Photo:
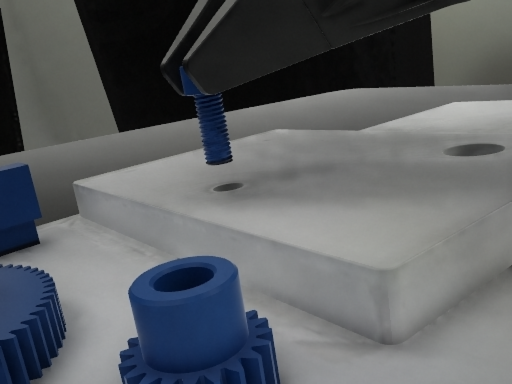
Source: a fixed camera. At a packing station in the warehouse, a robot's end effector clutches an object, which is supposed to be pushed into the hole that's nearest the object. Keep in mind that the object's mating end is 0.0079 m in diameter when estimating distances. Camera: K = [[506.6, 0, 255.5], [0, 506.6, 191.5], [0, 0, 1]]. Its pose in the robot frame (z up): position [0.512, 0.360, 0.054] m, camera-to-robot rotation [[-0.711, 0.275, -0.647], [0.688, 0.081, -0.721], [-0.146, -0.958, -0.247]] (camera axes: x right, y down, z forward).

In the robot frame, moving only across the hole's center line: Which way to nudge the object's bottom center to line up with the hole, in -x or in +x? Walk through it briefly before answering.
Move right ≈ 1.3 mm, along [-0.78, 0.62, 0.00]
Move away from the camera ≈ 2.6 mm, along [-0.62, -0.78, 0.00]
x: 1.3 × -0.78 + 2.6 × -0.62 = -2.6 mm
=> -x

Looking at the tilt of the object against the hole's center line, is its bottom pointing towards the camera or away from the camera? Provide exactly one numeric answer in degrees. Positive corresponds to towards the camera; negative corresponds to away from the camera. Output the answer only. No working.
0

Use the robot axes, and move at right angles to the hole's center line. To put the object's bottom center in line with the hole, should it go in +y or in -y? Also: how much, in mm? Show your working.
Move right ≈ 1.3 mm, along [-0.78, 0.62, 0.00]
Move away from the camera ≈ 2.6 mm, along [-0.62, -0.78, 0.00]
y: 1.3 × 0.62 + 2.6 × -0.78 = -1.2 mm
=> 1.2 mm -y

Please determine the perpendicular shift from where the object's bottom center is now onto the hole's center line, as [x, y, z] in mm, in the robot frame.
[-2.7, -1.2, 0.0]

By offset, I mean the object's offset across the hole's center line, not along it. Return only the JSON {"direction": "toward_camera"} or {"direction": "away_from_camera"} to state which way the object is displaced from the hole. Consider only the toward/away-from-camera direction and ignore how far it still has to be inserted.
{"direction": "toward_camera"}

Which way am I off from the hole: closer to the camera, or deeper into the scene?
Closer to the camera.

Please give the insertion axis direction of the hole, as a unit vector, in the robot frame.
[0.00, 0.00, -1.00]

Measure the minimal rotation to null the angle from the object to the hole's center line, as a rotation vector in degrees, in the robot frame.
[0, 0, 0]

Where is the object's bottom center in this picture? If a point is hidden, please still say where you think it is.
[219, 162]

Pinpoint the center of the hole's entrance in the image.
[228, 186]

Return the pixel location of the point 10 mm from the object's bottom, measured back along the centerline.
[213, 127]

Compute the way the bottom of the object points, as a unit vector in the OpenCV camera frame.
[0.16, 0.96, 0.25]

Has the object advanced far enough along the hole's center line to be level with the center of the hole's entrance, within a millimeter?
No

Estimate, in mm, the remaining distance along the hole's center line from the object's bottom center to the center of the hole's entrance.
8.1 mm

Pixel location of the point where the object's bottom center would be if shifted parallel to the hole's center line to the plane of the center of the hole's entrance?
[224, 189]
